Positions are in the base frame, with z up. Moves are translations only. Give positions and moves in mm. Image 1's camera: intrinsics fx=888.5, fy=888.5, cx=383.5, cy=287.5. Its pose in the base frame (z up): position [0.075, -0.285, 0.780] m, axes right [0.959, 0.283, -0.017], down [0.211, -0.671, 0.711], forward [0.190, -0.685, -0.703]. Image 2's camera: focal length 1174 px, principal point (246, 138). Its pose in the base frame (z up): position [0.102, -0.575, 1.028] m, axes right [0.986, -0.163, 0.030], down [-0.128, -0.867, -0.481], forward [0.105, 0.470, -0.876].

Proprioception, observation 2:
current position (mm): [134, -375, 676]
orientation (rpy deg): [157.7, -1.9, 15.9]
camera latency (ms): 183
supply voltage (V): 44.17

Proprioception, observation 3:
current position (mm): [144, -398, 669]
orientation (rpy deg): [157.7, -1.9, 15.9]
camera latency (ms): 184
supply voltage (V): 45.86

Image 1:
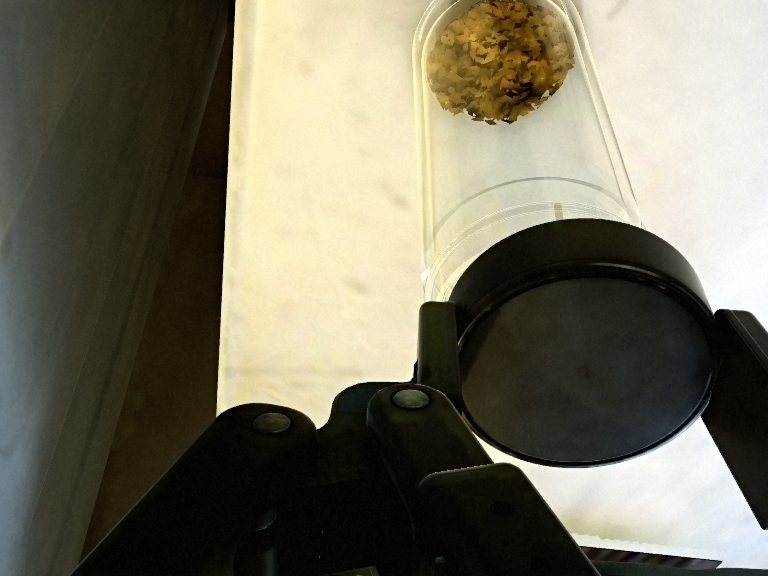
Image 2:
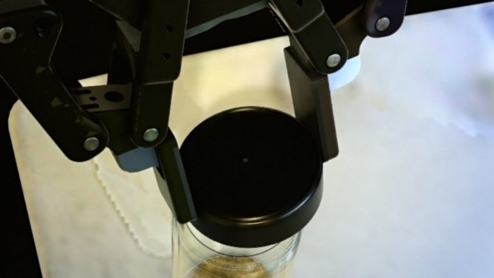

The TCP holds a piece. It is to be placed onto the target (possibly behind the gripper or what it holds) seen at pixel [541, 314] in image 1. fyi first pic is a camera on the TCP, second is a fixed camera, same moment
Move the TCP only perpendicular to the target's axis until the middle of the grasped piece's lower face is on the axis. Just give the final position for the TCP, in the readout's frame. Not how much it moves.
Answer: [139, -401, 669]
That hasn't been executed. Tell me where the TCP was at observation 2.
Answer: [134, -375, 676]
